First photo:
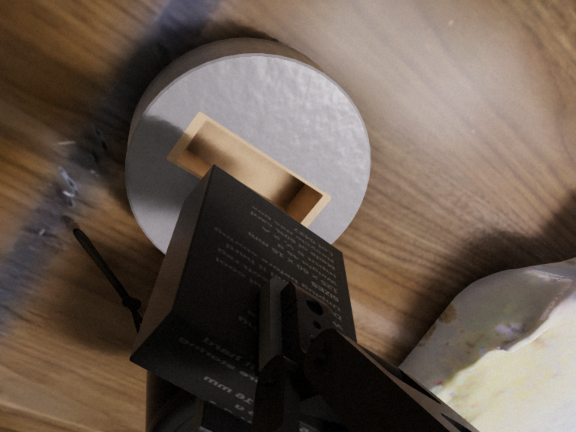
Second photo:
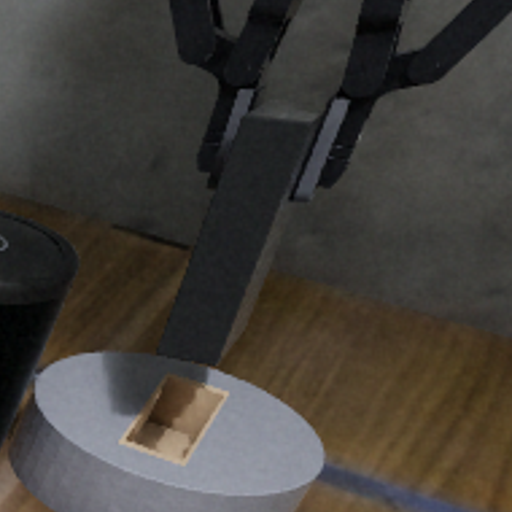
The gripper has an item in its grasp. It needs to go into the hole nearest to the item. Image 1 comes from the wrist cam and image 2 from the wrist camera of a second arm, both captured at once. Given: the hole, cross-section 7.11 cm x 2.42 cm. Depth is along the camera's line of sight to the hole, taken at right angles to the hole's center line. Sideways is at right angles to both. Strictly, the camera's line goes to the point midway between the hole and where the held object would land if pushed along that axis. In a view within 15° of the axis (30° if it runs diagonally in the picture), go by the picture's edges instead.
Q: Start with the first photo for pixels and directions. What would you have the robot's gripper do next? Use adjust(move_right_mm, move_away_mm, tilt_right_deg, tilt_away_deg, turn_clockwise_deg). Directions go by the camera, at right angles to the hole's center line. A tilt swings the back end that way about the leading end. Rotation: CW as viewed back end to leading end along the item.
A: adjust(2.0, -5.6, 11, 3, 0)
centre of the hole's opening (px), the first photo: x=253, y=179
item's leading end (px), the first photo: x=265, y=227
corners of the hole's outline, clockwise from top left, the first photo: x=206, y=119, x=323, y=195, x=294, y=230, x=176, y=161
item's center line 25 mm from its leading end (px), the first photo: x=263, y=260
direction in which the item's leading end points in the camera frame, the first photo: [0.00, -0.50, 0.87]
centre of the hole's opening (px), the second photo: x=175, y=417
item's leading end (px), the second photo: x=200, y=342
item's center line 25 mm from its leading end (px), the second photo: x=223, y=283
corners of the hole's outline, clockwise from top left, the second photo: x=168, y=377, x=224, y=395, x=183, y=460, x=124, y=439
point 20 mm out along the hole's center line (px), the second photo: x=197, y=377
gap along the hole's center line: 36 mm
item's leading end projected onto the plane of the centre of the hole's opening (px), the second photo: x=162, y=416
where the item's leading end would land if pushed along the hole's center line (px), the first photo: x=252, y=190
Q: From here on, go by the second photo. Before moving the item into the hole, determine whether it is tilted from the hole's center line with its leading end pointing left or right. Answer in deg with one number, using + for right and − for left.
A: 6.8
